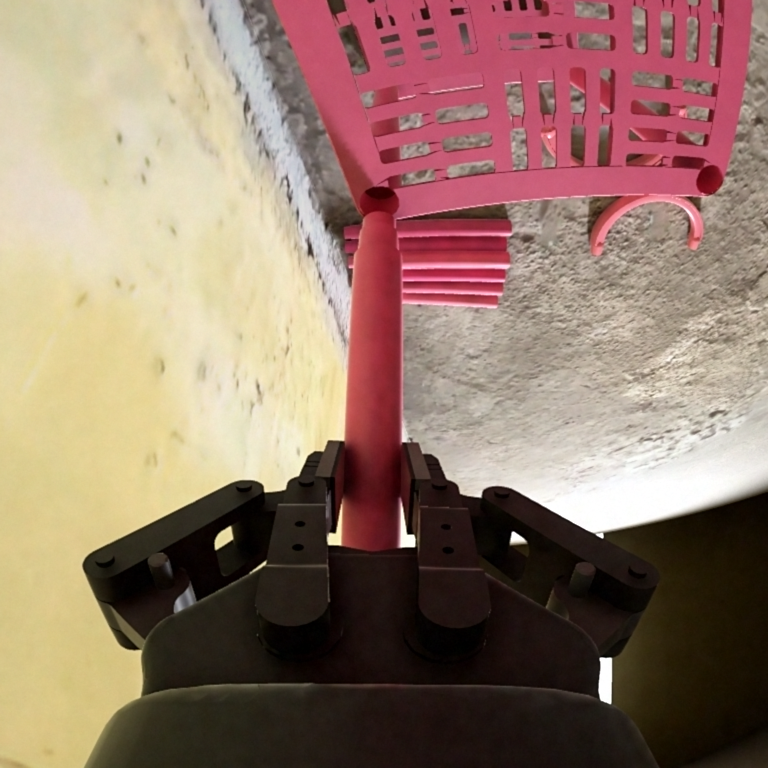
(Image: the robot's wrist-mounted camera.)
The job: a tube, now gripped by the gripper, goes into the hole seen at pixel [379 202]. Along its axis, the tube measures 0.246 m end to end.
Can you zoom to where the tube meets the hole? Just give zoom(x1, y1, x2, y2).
zoom(290, 150, 470, 330)
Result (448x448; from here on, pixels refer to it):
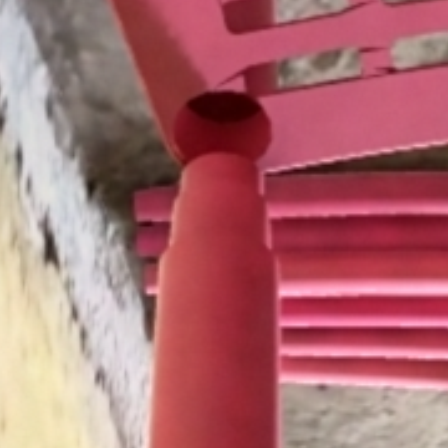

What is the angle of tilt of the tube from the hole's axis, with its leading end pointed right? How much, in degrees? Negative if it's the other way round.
-1

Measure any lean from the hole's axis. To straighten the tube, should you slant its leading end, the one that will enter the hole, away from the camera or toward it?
away

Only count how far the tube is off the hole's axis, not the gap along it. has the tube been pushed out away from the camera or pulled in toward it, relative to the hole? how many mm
pushed out away from the camera, 11.0 mm

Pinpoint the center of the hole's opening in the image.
(222, 131)

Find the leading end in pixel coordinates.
(222, 179)

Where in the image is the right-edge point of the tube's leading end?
(263, 181)

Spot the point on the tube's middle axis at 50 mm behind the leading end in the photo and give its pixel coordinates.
(216, 373)

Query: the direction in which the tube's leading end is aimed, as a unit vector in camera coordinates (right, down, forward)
[0.02, -0.96, 0.29]

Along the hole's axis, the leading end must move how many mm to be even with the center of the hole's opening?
2.8 mm

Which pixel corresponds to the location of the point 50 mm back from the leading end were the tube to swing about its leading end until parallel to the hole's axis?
(214, 332)

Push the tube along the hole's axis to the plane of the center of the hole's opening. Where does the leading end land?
(222, 173)

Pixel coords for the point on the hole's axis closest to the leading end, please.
(222, 138)

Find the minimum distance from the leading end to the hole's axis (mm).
11.0 mm
